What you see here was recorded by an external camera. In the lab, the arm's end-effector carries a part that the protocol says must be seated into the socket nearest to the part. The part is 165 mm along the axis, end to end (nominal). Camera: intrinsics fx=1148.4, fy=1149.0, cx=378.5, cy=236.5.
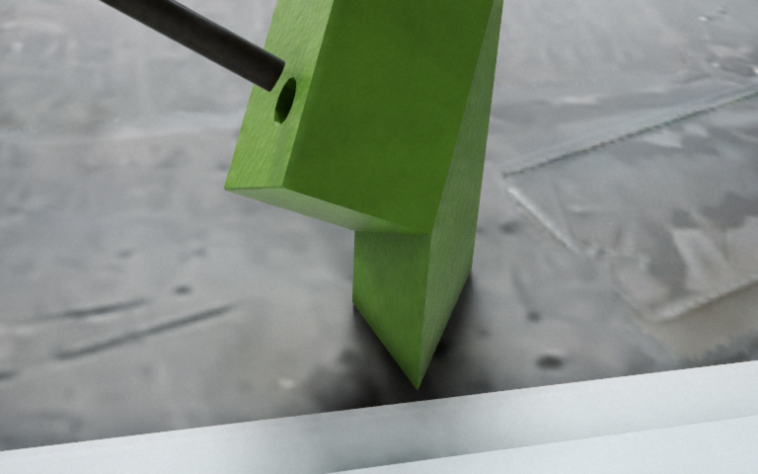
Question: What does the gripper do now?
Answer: Tilt the part's tail end 9° toward the bottom of the picture and 9° nearer to the camera, pivoting on its leading end. Shift the part 4 mm toward the bottom of the picture and 1 mm further from the camera. Then slide it straight in.
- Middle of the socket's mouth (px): (285, 101)
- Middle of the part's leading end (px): (277, 76)
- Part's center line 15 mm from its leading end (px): (208, 39)
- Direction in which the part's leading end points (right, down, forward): [0.86, 0.44, 0.26]
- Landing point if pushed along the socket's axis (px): (293, 82)
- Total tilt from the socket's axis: 13°
